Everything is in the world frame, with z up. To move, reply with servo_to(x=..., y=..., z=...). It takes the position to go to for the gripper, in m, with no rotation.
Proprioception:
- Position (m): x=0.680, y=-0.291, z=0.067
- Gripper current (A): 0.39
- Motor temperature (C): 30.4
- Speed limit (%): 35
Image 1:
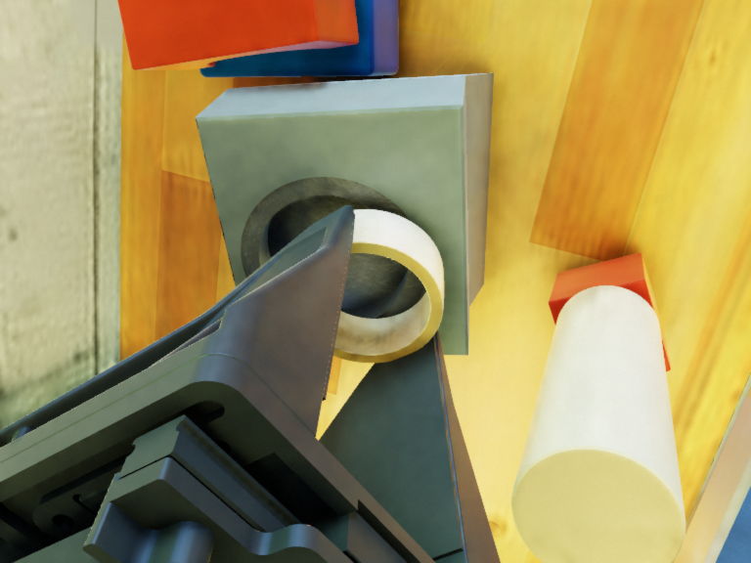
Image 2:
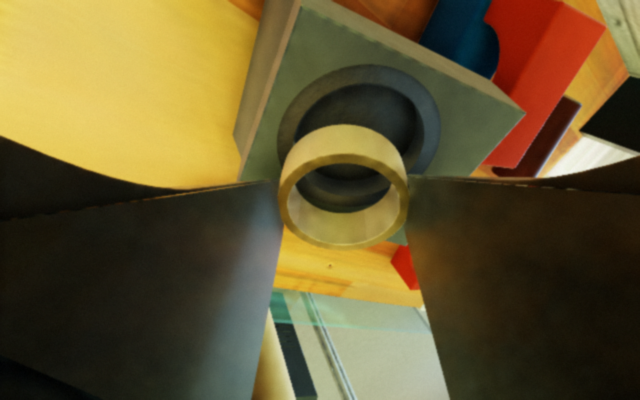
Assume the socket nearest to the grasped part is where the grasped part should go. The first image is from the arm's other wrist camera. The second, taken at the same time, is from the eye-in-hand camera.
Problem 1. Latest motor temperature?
30.4 C
